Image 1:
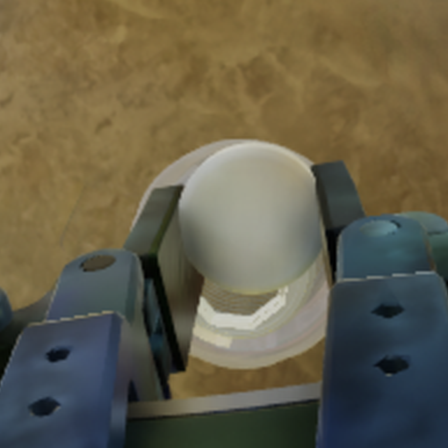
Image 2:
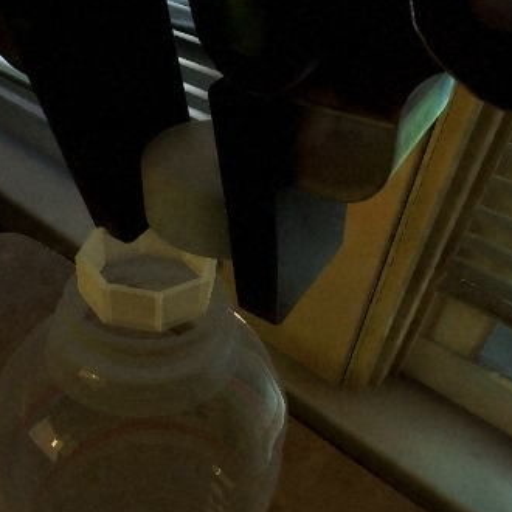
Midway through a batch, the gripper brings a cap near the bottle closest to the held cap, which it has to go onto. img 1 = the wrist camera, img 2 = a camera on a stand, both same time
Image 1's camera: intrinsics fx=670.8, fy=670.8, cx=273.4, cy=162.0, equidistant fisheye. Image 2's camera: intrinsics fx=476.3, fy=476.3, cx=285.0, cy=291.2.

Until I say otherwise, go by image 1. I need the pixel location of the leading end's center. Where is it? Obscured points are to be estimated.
(253, 213)
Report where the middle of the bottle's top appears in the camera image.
(236, 278)
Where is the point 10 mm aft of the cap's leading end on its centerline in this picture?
(251, 222)
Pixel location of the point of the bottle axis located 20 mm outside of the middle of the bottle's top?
(231, 294)
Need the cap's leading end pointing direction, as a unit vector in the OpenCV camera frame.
[0.00, -0.09, 1.00]
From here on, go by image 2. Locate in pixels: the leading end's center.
(229, 209)
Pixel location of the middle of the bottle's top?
(150, 253)
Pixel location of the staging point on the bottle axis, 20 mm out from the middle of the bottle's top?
(151, 137)
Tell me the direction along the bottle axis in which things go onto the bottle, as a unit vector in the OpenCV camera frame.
[-0.18, 0.77, 0.62]
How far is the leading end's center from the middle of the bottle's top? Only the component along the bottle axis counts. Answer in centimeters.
0.61 cm
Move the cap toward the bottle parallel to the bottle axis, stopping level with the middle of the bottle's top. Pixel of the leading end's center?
(225, 239)
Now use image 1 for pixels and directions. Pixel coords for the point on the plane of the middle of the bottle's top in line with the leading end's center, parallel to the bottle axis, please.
(254, 212)
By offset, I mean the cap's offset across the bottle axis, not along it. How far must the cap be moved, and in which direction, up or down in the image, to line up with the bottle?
13.7 mm down
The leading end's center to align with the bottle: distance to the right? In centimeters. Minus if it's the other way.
-0.37
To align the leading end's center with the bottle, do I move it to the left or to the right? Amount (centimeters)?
0.37 cm left
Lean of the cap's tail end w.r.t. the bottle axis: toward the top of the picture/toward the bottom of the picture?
Down
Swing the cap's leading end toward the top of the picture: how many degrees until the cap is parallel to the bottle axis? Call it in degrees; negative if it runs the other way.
-7
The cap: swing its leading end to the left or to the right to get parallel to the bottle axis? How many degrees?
1 deg left
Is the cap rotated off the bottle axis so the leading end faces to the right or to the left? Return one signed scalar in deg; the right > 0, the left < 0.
1
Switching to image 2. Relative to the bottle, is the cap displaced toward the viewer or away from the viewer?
Away from the viewer
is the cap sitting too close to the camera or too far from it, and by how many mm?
too far from the camera, 6.4 mm
